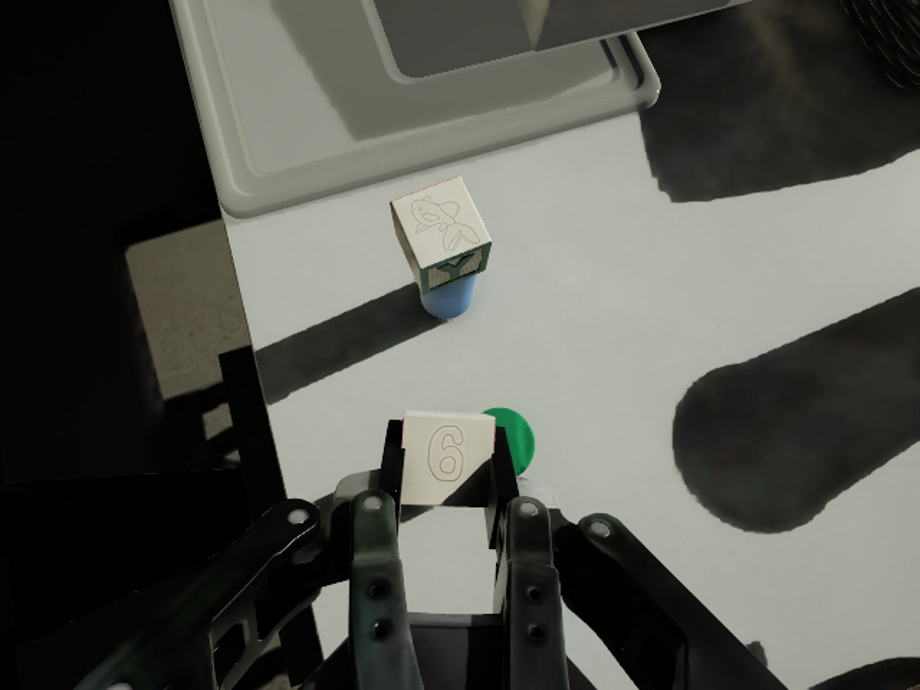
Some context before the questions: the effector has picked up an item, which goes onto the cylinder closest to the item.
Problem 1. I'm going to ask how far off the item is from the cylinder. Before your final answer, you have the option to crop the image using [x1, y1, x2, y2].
[360, 280, 680, 600]
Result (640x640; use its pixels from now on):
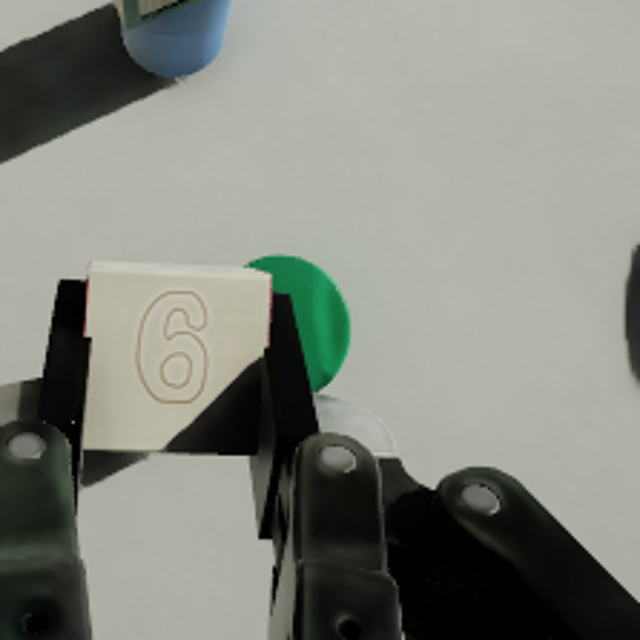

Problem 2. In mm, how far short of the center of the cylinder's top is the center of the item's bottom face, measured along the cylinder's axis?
Can't tell exactly from nearly end-on: probably 4 to 25 mm. A look from the side would help.
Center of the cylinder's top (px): [281, 327]

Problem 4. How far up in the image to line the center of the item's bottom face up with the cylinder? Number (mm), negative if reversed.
2.8
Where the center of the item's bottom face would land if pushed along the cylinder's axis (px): [164, 341]

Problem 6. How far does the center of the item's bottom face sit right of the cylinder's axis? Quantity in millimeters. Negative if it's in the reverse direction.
-23.5

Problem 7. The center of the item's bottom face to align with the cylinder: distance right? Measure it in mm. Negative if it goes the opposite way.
23.5
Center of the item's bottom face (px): [164, 340]
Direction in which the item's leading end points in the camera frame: [-0.10, 0.09, 0.99]
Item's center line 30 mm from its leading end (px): [175, 362]
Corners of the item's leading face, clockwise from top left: [89, 260], [246, 266], [240, 421], [80, 416]

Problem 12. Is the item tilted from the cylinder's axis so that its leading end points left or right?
Left

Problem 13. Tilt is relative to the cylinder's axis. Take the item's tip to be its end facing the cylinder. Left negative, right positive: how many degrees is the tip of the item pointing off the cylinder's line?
-3°

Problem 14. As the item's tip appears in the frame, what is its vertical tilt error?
Tip tilted up
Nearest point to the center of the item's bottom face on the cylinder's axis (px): [285, 326]
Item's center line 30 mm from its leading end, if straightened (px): [165, 337]
